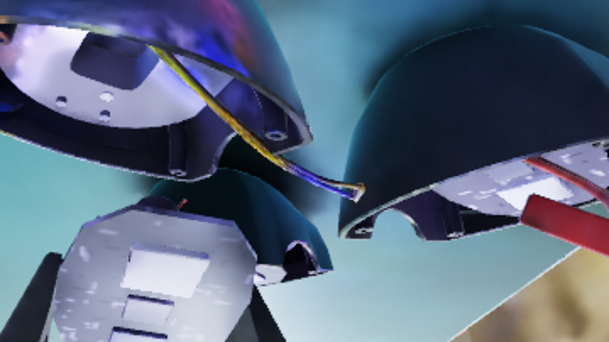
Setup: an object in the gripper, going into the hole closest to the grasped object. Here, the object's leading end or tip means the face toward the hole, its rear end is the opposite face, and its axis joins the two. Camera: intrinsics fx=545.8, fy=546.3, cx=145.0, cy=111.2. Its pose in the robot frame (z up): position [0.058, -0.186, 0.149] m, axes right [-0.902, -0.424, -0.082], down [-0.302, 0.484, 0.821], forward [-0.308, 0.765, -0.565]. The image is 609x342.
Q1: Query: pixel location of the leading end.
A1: (156, 208)

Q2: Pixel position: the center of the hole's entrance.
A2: (114, 61)

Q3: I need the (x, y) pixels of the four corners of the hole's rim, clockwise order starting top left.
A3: (91, 24), (166, 52), (133, 94), (65, 70)

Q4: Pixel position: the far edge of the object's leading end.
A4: (153, 222)

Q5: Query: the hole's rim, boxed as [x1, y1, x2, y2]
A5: [65, 24, 166, 94]

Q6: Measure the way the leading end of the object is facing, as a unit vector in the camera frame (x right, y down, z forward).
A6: [0.07, -0.69, 0.72]

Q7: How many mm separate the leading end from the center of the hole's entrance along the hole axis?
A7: 36 mm

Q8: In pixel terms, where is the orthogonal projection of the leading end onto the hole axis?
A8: (96, 181)

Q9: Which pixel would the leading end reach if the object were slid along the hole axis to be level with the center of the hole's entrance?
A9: (165, 92)

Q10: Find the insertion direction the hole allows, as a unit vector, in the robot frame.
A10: [0.00, 0.00, -1.00]

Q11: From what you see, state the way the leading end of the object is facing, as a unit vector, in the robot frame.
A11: [-0.08, 0.19, -0.98]

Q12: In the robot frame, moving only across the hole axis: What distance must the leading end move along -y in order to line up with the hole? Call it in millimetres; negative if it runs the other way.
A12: 5

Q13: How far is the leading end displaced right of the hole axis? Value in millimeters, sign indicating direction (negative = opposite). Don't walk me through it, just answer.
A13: 15

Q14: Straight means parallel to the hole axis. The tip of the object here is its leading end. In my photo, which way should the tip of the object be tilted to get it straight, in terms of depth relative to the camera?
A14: Toward the camera

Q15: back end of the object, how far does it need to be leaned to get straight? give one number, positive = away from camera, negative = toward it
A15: +12°

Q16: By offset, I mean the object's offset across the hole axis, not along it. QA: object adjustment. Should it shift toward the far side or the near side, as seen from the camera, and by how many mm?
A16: Near side, 11 mm

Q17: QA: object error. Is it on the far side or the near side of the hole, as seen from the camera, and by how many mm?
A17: Far side, 11 mm

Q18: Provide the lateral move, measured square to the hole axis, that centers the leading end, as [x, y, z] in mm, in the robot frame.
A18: [17.9, -5.1, 0.0]

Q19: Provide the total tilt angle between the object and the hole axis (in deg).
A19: 12 degrees
